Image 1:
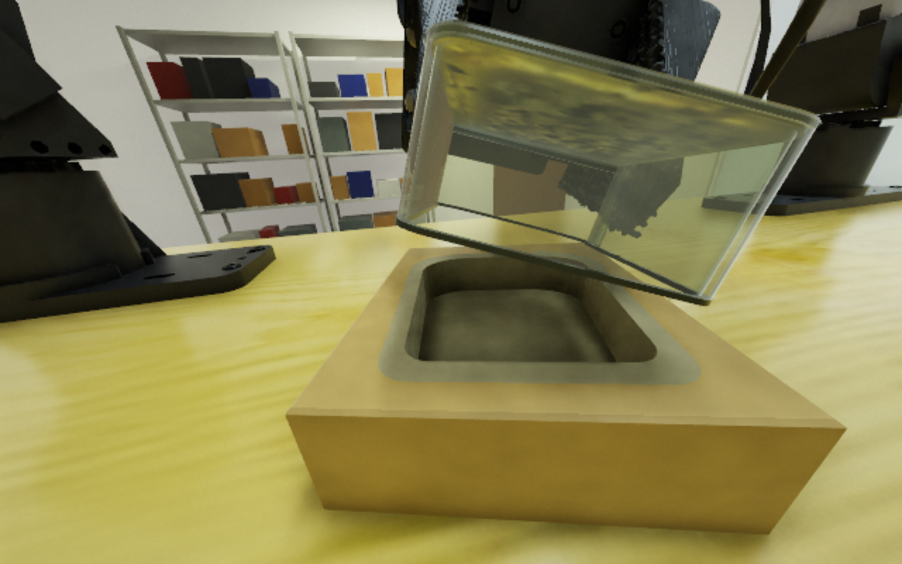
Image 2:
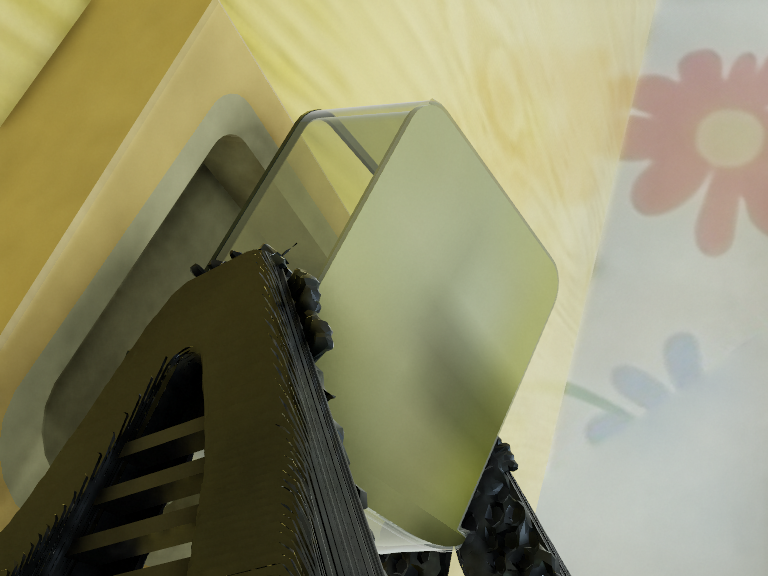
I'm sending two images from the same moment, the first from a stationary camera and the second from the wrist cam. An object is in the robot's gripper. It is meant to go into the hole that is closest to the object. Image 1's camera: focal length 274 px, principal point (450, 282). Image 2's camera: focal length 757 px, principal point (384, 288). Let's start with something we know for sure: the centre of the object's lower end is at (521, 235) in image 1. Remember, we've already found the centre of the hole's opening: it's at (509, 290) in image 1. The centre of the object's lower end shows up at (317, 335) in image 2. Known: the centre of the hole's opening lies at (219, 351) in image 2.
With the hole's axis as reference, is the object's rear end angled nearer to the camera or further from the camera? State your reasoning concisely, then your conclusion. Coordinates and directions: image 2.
If it were straight, the object would be seen about 59° from end-on
It's seen about 42° from end-on
Its rear end leans 59 - 42 = 17° nearer to the camera, so its leading end points further from the camera
Answer: Nearer

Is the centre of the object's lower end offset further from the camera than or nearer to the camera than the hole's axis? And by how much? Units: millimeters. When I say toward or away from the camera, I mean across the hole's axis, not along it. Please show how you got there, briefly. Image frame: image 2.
Image 2: leading end at (317, 335), hole at (219, 351)
Image 1: leading end at (521, 235), hole at (509, 290)
Let g be the gap along the axis, d the offset away from image 2's camera, and s the offset downward in image 2
s ≈ -6.5 mm
In image 2 it looks 14.3 mm out along the axis: 0.8 g + 0.6 d + 0.02 s = 14.3
In image 1 it looks 2.3 mm across the axis (right is positive): -0.9 d - 0.43 s = 2.3
Solving: g = 17.6 mm, d = 0.6 mm
Answer: Further, 0.6 mm

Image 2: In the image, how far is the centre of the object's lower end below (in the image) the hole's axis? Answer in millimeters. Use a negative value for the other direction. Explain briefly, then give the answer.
Leading end at (317, 335), hole at (219, 351)
Gap along the axis ≈ 17.6 mm
Pushed straight in, it lands at (231, 314)
Its miss has a component of 38.0 px toward the top of the picture
Scale that way ≈ 5.84 px/mm
Offset = 38.0 / 5.84 = 6.5 mm
Answer: -6.5

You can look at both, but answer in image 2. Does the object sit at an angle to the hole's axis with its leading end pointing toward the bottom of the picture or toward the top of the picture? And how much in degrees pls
0°

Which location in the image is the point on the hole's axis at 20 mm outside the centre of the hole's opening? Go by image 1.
(511, 220)

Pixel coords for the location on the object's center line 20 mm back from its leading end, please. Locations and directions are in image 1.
(550, 143)

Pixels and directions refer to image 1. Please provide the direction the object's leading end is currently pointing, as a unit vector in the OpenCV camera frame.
[-0.23, 0.92, 0.33]

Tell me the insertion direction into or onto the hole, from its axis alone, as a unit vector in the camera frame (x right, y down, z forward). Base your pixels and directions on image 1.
[0.06, 0.92, 0.40]

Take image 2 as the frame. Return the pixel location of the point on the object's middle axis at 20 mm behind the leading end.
(408, 356)

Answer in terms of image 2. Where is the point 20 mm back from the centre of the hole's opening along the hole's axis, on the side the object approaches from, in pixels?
(317, 377)

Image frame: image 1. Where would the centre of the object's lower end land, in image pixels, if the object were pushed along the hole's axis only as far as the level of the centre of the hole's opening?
(518, 301)

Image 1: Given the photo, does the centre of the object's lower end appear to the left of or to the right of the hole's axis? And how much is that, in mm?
Right, 2.4 mm

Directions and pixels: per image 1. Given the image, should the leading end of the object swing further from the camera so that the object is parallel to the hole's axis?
Yes

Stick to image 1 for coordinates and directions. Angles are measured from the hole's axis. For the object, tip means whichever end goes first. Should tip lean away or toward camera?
away
